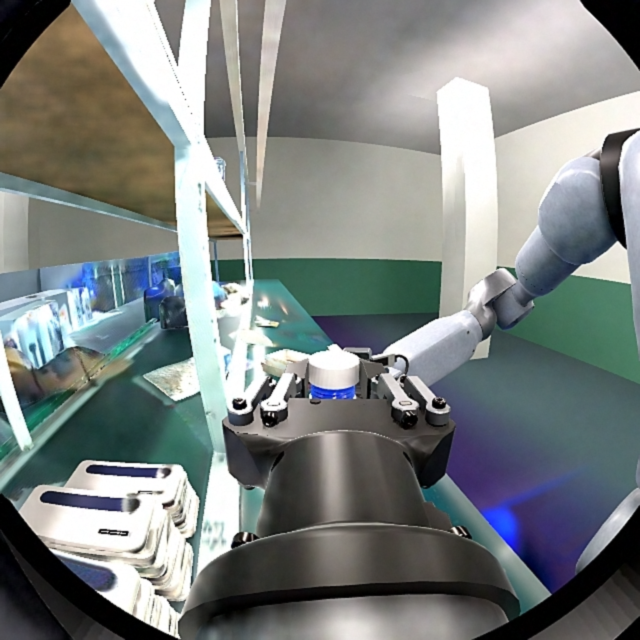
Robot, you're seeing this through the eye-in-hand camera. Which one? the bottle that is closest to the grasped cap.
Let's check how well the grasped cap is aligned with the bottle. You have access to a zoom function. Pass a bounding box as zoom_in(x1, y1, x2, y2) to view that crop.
zoom_in(270, 330, 370, 430)
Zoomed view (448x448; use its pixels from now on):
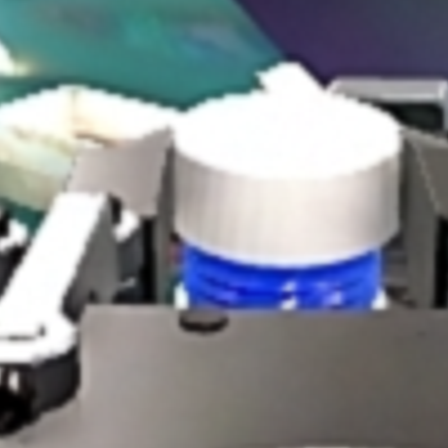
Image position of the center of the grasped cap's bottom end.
[284, 217]
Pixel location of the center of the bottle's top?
[282, 230]
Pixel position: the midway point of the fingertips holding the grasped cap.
[285, 142]
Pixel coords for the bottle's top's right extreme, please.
[376, 232]
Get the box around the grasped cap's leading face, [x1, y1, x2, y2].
[168, 174, 400, 266]
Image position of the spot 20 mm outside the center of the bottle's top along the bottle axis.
[284, 112]
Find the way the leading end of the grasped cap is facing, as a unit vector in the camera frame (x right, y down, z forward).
[-0.01, 0.97, 0.23]
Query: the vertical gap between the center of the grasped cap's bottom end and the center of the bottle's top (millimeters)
3 mm
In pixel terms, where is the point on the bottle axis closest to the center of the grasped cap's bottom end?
[282, 213]
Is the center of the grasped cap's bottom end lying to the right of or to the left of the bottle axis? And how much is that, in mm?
0 mm
